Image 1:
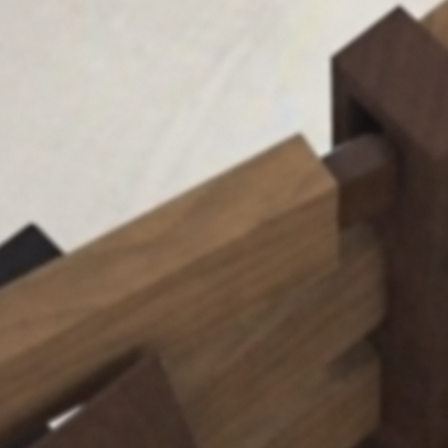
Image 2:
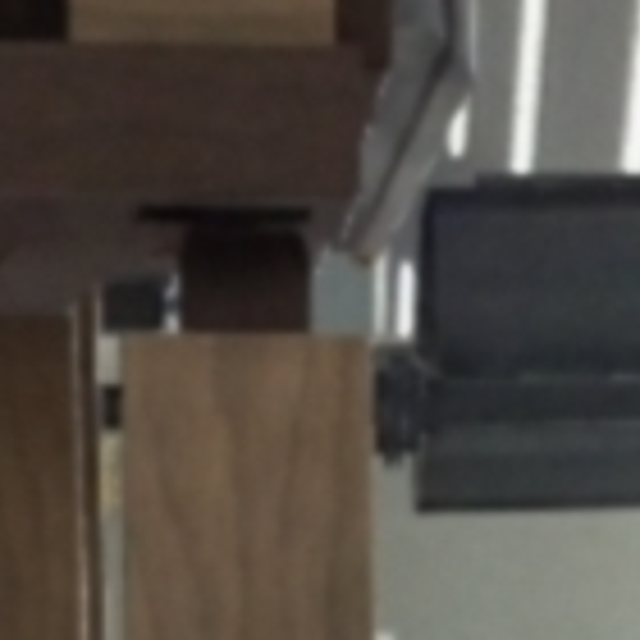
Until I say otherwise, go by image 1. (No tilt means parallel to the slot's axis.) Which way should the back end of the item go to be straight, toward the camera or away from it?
Toward the camera, by 4°.

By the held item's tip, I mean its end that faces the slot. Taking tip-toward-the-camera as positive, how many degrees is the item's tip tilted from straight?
4 degrees

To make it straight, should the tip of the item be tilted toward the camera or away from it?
The tip should be tilted 4° away from the camera.

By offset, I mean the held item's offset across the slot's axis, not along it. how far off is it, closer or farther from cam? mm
closer, 4 mm

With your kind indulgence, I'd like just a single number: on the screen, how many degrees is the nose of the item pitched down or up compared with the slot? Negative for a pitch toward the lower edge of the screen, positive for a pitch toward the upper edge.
-10°

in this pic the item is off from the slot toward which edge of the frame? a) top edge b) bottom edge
b

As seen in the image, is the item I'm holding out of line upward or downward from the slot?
downward

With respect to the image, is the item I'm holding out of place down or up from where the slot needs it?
down
